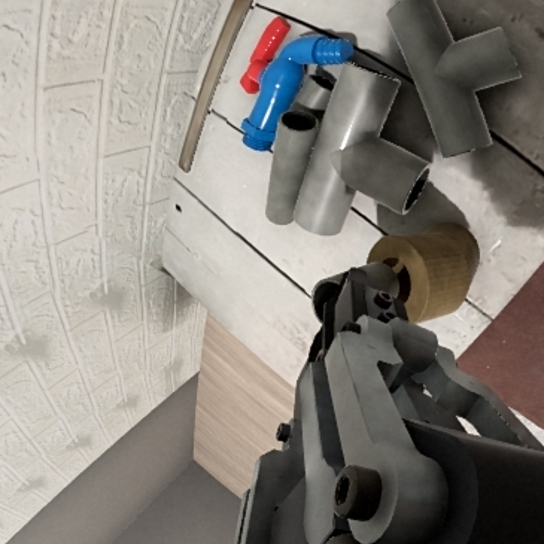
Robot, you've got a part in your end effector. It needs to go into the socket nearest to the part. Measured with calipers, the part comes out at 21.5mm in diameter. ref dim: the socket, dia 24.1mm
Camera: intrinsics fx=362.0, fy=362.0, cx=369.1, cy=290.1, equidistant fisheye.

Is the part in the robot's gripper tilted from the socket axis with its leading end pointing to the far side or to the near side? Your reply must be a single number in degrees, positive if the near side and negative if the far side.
-20
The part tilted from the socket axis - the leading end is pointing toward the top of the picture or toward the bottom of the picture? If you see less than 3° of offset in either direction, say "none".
up
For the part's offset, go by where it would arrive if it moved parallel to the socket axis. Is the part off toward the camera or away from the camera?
away from the camera
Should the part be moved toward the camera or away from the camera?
toward the camera
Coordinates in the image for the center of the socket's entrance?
(393, 282)
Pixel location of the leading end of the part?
(379, 284)
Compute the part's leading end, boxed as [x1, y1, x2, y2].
[359, 261, 399, 306]
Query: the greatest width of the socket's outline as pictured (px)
50
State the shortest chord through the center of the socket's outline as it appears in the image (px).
33
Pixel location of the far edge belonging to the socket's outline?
(377, 285)
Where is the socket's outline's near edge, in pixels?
(410, 279)
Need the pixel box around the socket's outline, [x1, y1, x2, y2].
[377, 257, 411, 306]
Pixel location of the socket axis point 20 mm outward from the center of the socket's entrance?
(360, 288)
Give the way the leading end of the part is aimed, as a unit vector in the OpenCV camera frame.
[0.50, -0.23, 0.84]
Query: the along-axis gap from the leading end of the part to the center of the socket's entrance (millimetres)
7
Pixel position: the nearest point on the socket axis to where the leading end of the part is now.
(382, 284)
